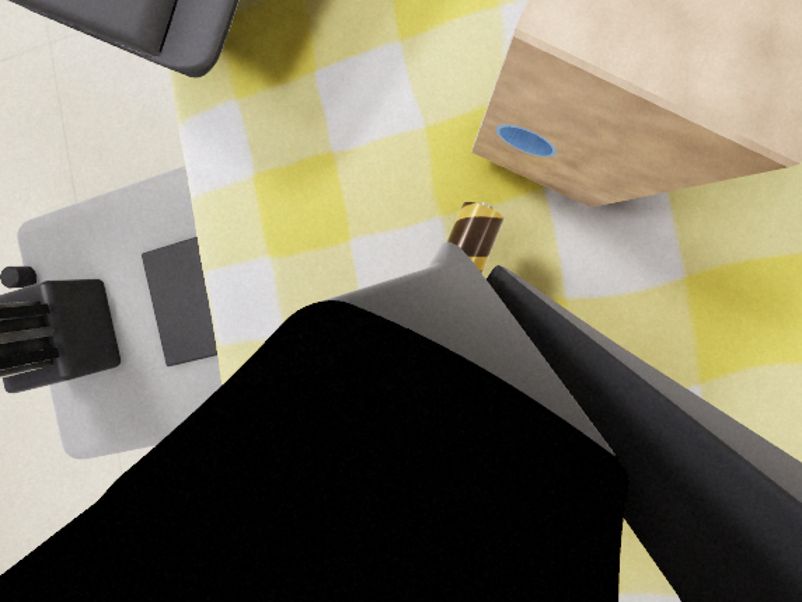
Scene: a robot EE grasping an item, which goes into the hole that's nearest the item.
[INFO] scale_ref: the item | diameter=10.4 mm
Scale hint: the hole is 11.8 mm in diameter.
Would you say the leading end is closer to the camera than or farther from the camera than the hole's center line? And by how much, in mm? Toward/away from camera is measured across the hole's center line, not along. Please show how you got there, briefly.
Leading end at (485, 205), hole at (525, 141)
Gap along the axis ≈ 14.3 mm
Pushed straight in, it lands at (512, 148)
Its miss has a component of 11.8 px farther from the camera
Scale that way ≈ 1.47 px/mm
Offset = 11.8 / 1.47 = 8.0 mm
So: Farther, 8.0 mm

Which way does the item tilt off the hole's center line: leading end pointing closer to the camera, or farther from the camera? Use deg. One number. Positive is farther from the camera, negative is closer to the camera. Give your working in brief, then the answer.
If it were straight, the item would be seen about 83° from end-on
It's seen about 73° from end-on
Its back end leans 83 - 73 = 10° closer to the camera, so its leading end points farther from the camera
So: 10

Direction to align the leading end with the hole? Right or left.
Right

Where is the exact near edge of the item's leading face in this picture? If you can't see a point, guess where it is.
(488, 199)

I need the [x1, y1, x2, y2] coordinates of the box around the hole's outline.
[499, 126, 552, 155]

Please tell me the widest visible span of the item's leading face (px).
42 px

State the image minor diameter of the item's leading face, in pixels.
12 px

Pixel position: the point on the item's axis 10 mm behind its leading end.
(469, 244)

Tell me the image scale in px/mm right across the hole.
4.8

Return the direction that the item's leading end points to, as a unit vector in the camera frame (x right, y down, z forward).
[0.38, -0.92, 0.08]

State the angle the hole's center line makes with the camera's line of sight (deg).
72°
